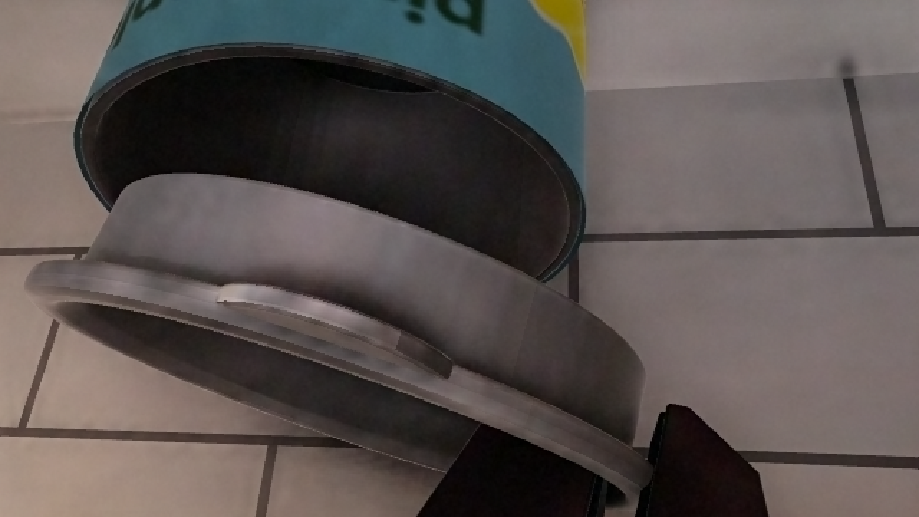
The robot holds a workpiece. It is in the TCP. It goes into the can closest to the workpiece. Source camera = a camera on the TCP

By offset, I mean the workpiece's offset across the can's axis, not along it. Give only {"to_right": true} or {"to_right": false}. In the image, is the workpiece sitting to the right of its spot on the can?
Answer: {"to_right": true}

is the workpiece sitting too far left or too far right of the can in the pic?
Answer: too far right

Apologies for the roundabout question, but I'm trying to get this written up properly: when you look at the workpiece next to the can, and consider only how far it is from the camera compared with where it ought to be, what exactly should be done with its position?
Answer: Move it farther from the camera

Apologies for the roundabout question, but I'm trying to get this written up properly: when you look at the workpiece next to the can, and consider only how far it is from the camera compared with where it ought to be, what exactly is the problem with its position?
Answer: It's too close to the camera

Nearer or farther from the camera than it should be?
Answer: nearer

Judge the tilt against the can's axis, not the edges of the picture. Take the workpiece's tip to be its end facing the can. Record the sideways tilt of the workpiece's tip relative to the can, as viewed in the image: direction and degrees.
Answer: Right, 11°

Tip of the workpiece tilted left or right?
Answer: Right

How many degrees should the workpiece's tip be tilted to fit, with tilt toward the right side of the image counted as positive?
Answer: -11°

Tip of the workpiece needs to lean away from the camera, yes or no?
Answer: Yes

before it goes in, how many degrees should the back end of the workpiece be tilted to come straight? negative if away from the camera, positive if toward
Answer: +9°

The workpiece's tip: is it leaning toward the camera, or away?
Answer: toward
